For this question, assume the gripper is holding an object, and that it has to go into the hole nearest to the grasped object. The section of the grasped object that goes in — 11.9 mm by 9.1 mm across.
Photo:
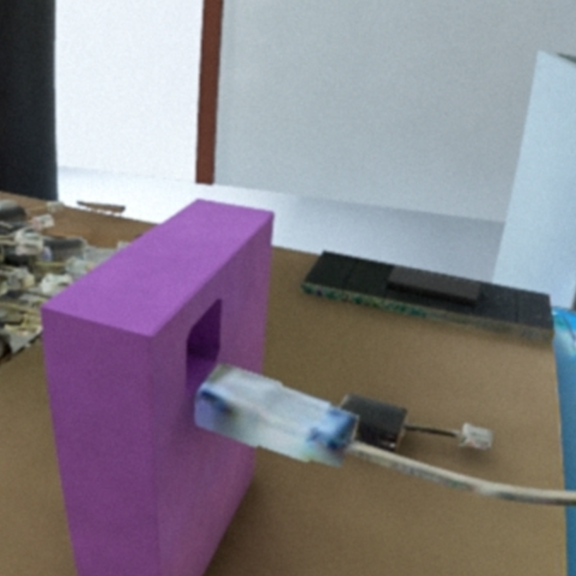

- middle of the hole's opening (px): (204, 346)
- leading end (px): (206, 392)
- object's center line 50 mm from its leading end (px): (459, 465)
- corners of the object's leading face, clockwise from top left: (219, 358), (219, 391), (194, 427), (193, 393)
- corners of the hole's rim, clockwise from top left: (222, 292), (219, 357), (185, 402), (186, 332)
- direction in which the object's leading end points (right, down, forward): [-0.94, -0.22, 0.26]
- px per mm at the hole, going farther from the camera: 1.6
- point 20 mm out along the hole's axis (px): (306, 369)
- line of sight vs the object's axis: 71 degrees
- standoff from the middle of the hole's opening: 1.3 mm
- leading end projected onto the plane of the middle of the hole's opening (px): (200, 391)
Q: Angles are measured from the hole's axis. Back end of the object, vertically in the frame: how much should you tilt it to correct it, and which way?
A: 4°, up
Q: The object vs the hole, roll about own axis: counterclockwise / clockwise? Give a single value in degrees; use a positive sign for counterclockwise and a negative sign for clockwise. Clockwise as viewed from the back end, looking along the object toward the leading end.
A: +8
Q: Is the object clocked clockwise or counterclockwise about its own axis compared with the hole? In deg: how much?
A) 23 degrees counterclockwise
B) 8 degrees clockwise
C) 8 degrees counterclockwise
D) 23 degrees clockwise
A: C
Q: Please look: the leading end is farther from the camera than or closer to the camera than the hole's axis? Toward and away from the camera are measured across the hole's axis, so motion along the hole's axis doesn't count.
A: farther
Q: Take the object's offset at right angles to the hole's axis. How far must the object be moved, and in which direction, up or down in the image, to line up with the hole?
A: 8.6 mm up
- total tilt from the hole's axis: 4 degrees
